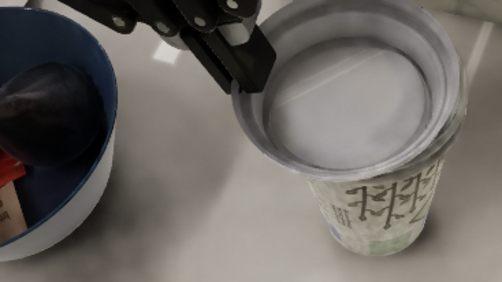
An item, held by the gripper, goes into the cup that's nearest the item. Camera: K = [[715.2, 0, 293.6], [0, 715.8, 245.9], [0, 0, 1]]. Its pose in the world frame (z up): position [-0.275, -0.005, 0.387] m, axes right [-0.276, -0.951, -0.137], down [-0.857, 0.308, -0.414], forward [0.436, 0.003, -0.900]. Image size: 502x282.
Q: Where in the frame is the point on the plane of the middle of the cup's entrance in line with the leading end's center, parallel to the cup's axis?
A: [348, 121]
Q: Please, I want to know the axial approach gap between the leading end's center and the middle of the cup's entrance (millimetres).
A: 11.5
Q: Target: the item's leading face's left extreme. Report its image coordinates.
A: [261, 115]
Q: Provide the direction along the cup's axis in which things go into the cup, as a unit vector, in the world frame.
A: [0.00, 0.00, -1.00]
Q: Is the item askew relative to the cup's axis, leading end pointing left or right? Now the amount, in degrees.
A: 0°
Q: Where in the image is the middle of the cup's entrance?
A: [366, 86]
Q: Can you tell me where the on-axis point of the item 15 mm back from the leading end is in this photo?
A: [343, 84]
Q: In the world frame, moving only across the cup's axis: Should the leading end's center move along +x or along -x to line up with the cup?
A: +x
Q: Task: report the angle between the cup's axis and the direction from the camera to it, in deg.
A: 37
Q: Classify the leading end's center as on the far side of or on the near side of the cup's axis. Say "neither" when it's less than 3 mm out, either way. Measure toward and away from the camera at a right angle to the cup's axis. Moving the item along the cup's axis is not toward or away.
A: near side
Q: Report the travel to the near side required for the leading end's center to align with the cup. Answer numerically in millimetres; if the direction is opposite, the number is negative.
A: -17.6
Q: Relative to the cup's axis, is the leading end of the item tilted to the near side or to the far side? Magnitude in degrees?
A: 1° to the far side
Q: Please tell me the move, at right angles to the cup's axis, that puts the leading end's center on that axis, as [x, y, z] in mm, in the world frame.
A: [14.8, -13.6, 0.0]
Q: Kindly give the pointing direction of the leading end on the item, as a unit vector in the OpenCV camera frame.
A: [0.13, 0.40, 0.91]
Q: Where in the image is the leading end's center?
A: [346, 105]
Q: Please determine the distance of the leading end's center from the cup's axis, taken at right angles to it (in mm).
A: 20.1
